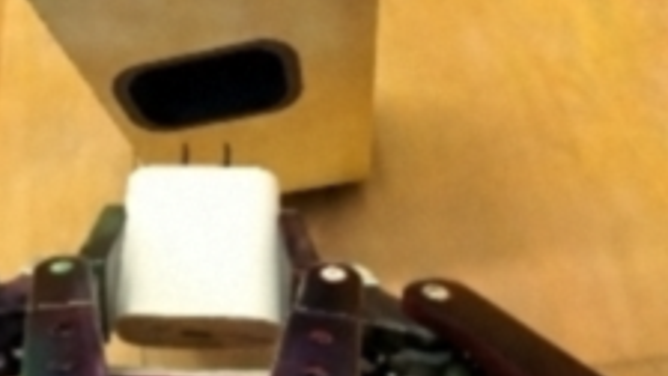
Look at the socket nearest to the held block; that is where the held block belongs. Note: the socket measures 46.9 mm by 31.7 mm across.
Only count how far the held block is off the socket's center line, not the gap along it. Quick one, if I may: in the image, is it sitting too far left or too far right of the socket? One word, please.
left

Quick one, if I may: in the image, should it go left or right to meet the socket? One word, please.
right

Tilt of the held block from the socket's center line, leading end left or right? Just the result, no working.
right

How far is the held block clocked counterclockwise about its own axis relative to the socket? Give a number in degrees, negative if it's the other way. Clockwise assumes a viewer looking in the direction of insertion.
-10

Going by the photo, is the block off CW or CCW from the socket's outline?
It's off 10° CW.

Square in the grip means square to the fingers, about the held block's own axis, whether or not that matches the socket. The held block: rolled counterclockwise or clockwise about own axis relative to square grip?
counterclockwise

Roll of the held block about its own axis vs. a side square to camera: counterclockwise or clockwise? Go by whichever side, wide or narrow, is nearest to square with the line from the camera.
counterclockwise

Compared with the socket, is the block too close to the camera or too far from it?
Too far

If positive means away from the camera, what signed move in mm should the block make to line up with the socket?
-6.1 mm

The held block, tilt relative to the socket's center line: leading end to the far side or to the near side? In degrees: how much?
6° to the far side

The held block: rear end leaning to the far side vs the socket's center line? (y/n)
no

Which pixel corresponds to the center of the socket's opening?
(209, 90)

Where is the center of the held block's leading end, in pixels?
(206, 146)

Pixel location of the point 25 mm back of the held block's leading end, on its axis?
(202, 219)

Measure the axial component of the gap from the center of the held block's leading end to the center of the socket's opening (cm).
1.59

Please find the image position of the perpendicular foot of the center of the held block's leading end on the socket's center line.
(213, 135)

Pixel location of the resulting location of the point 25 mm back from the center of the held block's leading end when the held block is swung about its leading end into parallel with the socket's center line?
(213, 223)

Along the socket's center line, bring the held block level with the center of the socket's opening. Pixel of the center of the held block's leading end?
(202, 103)
